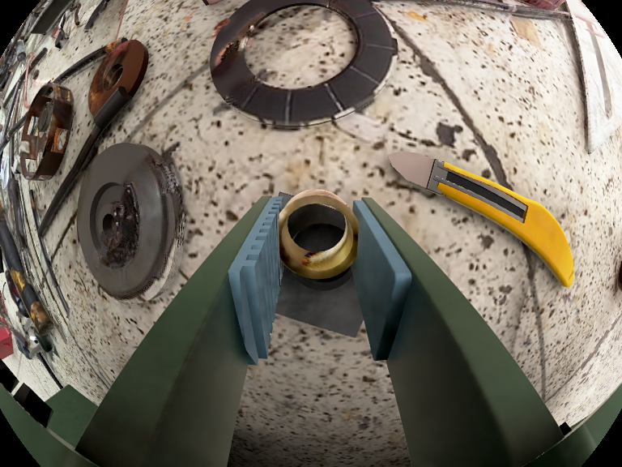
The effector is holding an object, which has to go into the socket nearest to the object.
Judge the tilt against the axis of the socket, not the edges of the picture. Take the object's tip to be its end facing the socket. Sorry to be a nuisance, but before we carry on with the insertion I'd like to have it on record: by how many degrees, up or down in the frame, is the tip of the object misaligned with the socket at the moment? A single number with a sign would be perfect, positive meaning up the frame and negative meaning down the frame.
+8°
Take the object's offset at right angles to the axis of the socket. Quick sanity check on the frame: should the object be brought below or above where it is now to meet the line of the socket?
Below
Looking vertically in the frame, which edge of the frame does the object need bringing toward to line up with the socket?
The bottom edge
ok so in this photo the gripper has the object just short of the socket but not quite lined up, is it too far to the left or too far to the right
too far to the left
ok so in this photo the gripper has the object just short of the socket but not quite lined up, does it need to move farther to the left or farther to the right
farther to the right
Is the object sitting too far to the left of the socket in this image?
Yes
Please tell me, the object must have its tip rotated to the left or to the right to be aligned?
To the right.
